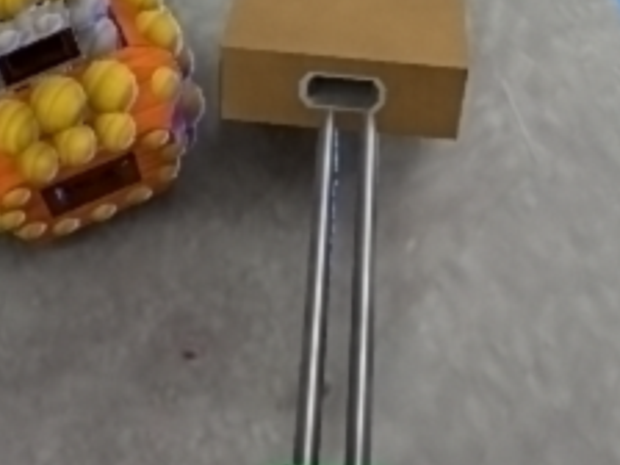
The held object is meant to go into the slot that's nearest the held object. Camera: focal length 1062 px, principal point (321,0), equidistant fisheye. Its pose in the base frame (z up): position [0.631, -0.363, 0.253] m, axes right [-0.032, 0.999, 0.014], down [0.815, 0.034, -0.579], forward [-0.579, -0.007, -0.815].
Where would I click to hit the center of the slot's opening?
(342,92)
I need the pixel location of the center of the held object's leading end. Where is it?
(349,112)
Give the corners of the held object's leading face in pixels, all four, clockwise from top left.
(324,107), (374,110), (374,117), (323,114)
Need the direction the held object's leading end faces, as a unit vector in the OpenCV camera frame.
[0.05, -0.63, 0.78]
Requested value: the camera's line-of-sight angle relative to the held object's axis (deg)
45
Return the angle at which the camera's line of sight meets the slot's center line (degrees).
34
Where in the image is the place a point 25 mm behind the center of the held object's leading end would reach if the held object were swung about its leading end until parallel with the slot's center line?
(340,190)
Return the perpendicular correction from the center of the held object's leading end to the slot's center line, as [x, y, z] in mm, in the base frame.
[1.6, -2.1, -3.5]
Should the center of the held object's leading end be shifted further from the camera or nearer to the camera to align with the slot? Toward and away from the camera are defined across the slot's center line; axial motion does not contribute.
Further
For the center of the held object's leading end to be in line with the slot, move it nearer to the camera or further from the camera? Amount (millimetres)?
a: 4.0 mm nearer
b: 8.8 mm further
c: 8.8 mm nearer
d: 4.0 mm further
d
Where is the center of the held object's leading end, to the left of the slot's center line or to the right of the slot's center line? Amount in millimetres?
1.9 mm right
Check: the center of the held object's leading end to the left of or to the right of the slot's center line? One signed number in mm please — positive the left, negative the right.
-1.9
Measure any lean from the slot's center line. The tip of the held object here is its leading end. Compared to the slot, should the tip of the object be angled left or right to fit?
Right.
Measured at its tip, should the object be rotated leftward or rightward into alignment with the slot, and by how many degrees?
Rightward, 3°
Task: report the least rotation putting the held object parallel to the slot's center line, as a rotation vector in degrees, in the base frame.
[0, -10, -2]
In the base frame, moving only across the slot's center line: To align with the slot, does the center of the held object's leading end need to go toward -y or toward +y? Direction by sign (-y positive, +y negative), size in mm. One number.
2.1
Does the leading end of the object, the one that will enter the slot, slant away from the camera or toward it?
toward
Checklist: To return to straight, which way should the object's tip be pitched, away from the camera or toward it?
The tip should be pitched 10° away from the camera.
